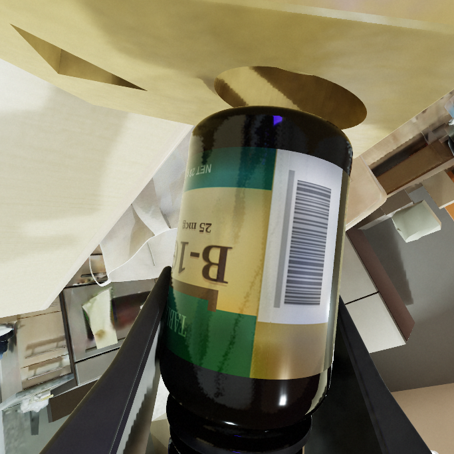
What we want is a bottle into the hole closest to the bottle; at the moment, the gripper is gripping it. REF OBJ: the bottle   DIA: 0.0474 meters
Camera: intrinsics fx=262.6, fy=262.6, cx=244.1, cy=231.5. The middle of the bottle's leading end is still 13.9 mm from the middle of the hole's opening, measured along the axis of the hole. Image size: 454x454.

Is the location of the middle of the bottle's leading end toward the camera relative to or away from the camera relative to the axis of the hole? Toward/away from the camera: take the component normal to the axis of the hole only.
Toward
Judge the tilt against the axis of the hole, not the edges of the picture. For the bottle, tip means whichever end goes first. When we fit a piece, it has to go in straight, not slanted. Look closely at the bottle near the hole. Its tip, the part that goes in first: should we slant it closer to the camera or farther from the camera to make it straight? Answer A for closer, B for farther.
A
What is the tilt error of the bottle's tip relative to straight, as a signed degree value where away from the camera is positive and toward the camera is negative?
+13°
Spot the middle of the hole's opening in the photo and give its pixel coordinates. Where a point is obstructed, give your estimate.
(287, 106)
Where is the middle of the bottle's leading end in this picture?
(270, 144)
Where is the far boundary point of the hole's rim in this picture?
(281, 125)
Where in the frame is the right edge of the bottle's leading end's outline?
(345, 152)
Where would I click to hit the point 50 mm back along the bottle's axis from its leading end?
(250, 310)
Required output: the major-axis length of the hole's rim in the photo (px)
156 px
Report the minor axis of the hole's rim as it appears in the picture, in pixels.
57 px
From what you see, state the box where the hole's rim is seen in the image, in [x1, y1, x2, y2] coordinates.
[213, 66, 366, 130]
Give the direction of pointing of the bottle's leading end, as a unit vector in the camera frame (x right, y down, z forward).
[0.12, -0.99, 0.08]
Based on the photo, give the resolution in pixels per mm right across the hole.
3.1
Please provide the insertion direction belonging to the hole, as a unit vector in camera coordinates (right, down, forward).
[0.23, -0.96, -0.15]
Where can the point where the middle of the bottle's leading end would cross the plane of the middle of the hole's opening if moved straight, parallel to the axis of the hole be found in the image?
(281, 97)
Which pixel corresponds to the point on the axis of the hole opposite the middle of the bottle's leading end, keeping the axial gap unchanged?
(276, 149)
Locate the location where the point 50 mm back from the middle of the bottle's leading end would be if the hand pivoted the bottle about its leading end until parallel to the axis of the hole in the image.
(233, 296)
